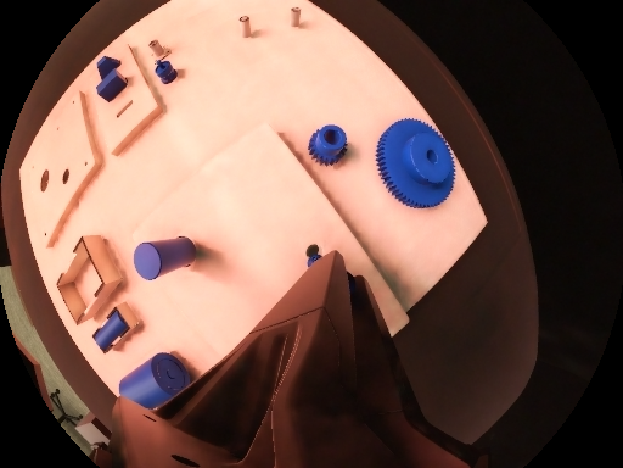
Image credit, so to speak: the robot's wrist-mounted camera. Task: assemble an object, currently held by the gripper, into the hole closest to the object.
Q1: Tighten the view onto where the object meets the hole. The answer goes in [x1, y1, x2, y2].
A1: [220, 190, 350, 320]
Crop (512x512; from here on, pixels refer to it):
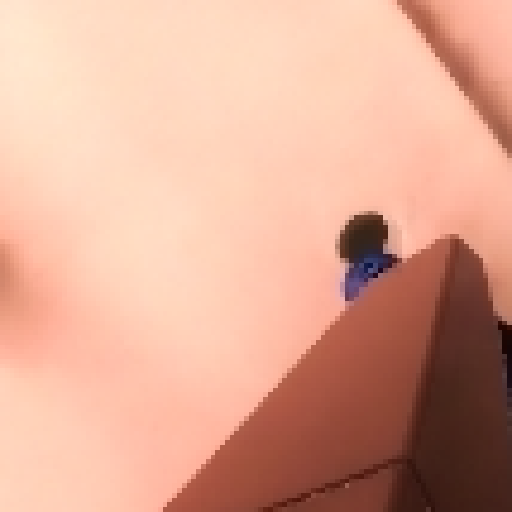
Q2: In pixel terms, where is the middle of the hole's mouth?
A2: (371, 245)
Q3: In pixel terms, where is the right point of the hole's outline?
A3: (404, 245)
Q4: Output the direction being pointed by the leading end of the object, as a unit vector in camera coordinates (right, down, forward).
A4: [-0.29, -0.21, 0.93]
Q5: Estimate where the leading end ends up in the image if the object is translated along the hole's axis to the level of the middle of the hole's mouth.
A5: (359, 264)
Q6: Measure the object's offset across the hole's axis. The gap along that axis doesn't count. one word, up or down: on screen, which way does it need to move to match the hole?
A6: up
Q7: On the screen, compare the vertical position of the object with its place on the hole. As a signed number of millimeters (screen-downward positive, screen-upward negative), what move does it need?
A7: -2.5 mm
